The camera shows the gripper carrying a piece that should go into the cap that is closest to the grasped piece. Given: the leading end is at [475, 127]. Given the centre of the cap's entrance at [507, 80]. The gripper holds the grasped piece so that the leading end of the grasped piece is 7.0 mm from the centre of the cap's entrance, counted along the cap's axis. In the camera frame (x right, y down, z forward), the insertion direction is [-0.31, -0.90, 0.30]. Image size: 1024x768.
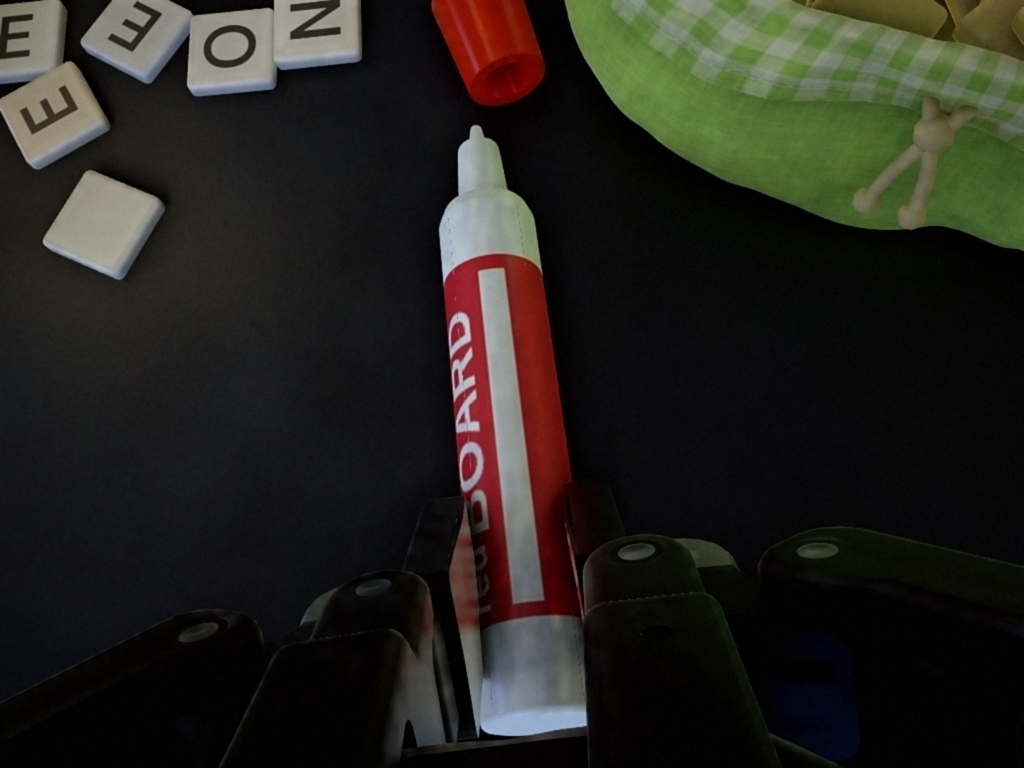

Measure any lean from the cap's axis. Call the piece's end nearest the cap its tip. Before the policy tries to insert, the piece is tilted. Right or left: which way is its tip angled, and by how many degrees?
Right, 10 degrees
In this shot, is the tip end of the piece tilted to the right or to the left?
It's tilted to the right.
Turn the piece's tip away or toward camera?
toward
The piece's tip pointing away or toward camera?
away
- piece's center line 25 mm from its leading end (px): [487, 226]
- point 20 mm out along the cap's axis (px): [539, 163]
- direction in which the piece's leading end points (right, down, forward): [-0.10, -0.87, 0.49]
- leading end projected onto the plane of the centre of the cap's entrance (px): [465, 99]
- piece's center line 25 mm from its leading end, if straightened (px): [515, 234]
